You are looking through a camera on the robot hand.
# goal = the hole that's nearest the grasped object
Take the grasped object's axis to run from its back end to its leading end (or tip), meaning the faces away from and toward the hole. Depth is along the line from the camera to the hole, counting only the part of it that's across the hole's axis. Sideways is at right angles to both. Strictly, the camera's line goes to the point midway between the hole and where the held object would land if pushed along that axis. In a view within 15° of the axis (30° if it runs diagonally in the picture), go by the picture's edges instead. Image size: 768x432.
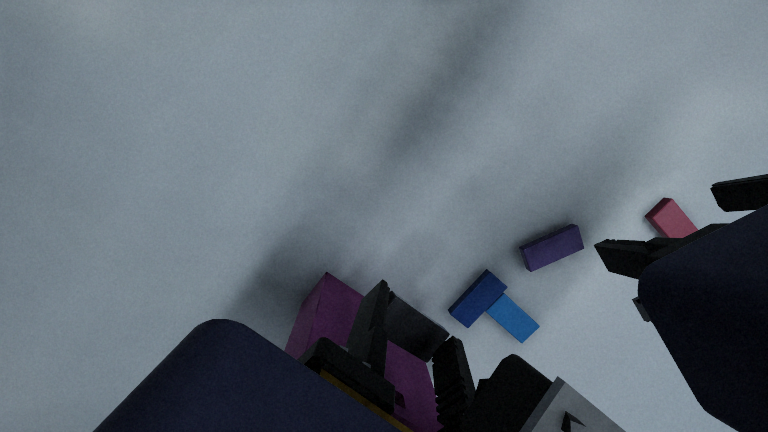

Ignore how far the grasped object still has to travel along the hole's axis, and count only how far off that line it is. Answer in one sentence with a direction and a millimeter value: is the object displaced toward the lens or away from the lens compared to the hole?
It is displaced 15.1 mm away from the lens.
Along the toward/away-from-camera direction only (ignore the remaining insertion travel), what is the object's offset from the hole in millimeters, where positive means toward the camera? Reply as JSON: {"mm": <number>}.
{"mm": -15.1}
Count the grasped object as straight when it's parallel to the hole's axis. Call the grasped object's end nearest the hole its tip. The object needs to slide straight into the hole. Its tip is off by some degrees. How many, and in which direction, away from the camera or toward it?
9 degrees, toward the camera.
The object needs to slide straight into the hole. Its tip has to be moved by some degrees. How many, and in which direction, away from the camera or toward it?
9 degrees, away from the camera.
